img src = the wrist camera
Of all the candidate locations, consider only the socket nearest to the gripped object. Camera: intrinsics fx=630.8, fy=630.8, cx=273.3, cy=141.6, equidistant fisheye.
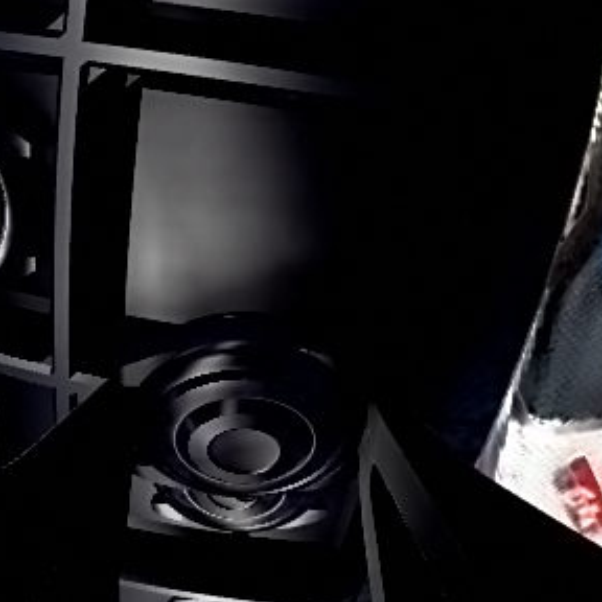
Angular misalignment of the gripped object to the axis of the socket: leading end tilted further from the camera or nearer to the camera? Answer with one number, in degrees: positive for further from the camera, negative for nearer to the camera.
-8
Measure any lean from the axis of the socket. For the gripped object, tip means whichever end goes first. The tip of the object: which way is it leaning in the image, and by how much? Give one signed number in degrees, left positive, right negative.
4°
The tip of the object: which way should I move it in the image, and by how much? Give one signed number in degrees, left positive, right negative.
-4°
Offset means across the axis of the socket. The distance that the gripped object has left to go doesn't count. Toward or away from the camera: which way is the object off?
Away from the camera
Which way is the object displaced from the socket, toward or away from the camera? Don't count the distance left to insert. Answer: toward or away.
away
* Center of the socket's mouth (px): [270, 271]
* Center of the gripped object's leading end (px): [246, 396]
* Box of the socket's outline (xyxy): [70, 62, 510, 430]
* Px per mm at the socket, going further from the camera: 5.4
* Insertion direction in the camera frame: [0.04, -0.25, 0.97]
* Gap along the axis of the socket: 6 mm
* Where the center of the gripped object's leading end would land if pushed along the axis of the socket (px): [248, 376]
